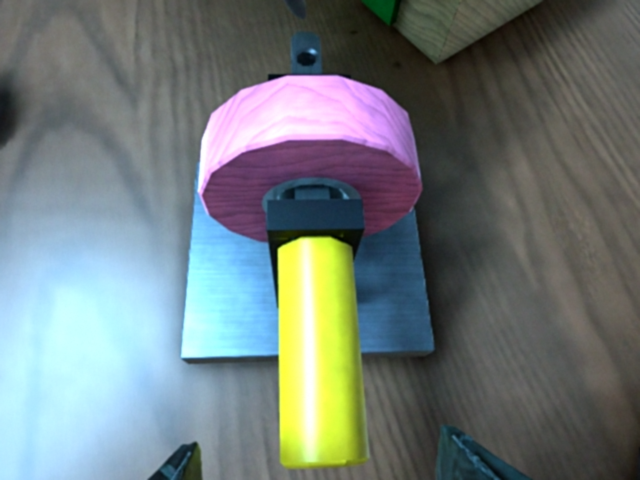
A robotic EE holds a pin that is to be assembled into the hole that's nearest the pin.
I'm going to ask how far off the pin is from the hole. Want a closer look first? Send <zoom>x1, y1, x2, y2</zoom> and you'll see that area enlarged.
<zoom>260, 0, 360, 100</zoom>
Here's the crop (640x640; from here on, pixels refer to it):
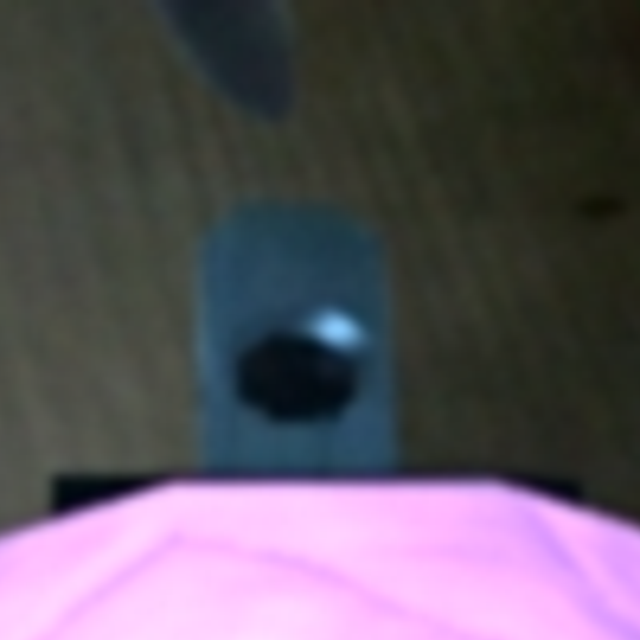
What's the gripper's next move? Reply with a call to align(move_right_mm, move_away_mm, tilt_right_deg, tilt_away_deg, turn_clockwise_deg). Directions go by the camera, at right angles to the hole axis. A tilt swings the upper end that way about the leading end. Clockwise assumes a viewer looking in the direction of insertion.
align(1.5, -4.0, 17, 24, 0)
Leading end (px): (276, 103)
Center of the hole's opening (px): (297, 365)
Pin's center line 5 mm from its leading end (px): (249, 55)
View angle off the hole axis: 47°
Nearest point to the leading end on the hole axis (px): (303, 158)
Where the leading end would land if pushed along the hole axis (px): (272, 313)
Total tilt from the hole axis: 29°
